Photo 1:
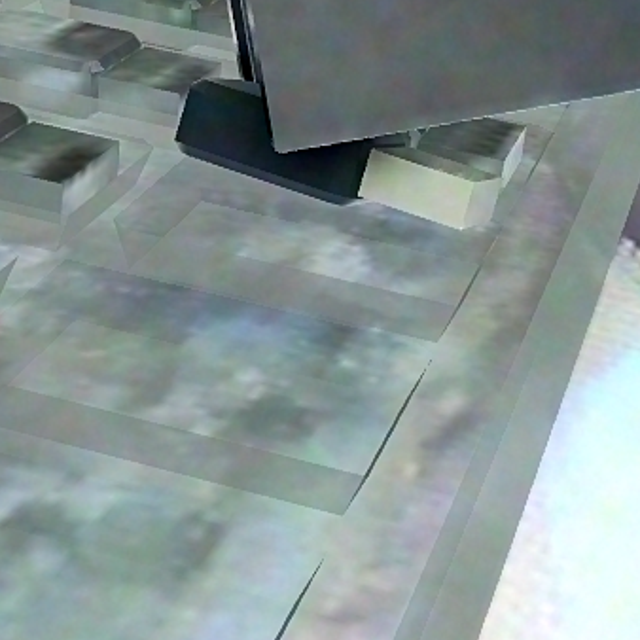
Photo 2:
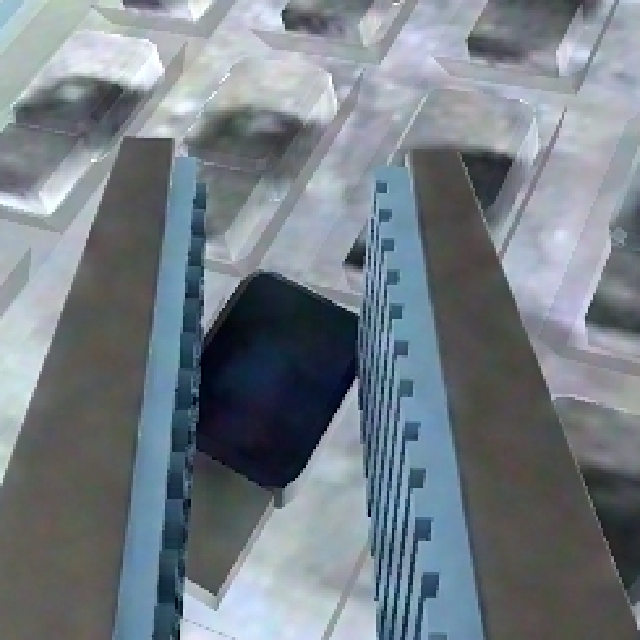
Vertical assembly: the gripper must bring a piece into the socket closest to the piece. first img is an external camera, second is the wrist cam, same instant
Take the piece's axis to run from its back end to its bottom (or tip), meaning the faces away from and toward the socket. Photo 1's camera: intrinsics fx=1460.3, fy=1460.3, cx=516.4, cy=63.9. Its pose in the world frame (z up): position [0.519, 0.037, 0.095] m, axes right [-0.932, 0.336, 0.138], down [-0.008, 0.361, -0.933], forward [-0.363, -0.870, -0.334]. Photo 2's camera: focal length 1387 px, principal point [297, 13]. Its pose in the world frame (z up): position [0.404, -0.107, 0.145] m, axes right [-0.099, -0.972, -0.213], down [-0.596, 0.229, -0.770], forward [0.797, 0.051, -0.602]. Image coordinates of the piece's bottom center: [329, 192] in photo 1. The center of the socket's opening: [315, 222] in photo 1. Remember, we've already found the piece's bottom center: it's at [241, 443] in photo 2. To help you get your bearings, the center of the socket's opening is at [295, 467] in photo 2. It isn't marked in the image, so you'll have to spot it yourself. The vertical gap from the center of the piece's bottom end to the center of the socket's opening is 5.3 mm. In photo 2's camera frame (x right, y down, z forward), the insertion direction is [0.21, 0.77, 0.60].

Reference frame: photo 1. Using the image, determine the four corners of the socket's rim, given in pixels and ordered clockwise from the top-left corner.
[107, 224], [193, 150], [506, 220], [459, 306]
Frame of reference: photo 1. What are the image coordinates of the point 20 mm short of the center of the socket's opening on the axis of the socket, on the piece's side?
[335, 31]
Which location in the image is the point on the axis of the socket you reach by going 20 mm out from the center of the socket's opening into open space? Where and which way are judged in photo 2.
[247, 337]
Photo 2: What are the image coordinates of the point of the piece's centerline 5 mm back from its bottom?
[242, 422]
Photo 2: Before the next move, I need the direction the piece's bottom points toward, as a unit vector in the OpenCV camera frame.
[-0.05, 0.63, 0.78]
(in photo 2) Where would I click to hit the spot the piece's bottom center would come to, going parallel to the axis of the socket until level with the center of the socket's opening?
[254, 475]
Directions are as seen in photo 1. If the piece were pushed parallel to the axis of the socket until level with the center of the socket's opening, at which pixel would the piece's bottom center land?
[324, 241]
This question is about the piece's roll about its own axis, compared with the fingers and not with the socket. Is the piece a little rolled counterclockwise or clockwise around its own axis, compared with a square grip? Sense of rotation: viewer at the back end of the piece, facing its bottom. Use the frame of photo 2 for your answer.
Clockwise
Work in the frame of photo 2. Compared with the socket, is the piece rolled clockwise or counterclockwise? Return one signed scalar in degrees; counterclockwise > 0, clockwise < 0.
-4
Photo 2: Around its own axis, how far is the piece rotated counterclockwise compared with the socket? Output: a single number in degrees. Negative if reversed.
-4
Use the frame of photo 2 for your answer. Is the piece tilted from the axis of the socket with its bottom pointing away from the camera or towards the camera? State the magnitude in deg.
Away, 17°
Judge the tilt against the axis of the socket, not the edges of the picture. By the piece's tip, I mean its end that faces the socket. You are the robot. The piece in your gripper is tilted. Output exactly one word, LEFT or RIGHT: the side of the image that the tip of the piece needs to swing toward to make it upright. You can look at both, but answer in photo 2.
RIGHT
